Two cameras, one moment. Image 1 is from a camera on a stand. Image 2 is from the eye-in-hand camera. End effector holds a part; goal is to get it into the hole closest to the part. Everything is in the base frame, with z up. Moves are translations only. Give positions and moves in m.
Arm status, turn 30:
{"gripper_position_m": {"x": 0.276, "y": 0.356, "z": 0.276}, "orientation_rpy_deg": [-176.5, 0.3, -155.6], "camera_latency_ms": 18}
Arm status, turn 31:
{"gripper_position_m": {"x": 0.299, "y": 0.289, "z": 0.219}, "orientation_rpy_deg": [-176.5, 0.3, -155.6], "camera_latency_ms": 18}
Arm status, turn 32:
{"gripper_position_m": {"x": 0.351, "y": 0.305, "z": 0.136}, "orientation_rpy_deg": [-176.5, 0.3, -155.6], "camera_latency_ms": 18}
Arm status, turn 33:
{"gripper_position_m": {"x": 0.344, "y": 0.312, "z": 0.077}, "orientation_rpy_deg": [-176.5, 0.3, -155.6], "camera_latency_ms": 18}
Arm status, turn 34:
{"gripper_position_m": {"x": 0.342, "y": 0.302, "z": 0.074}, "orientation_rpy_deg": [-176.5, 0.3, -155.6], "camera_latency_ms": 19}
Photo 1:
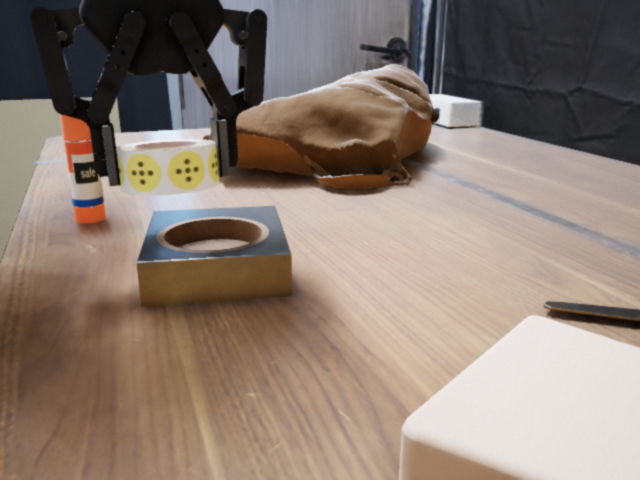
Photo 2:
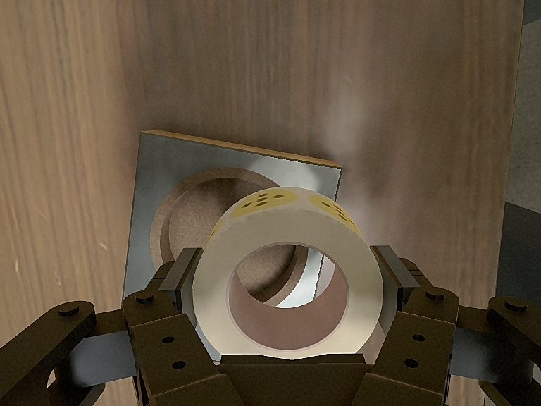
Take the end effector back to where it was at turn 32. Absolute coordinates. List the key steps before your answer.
Now at {"x": 0.342, "y": 0.302, "z": 0.074}
Move by {"x": 0.009, "y": 0.003, "z": 0.062}
x: 0.342 + 0.009 = 0.351
y: 0.302 + 0.003 = 0.305
z: 0.074 + 0.062 = 0.136
So: {"x": 0.351, "y": 0.305, "z": 0.136}
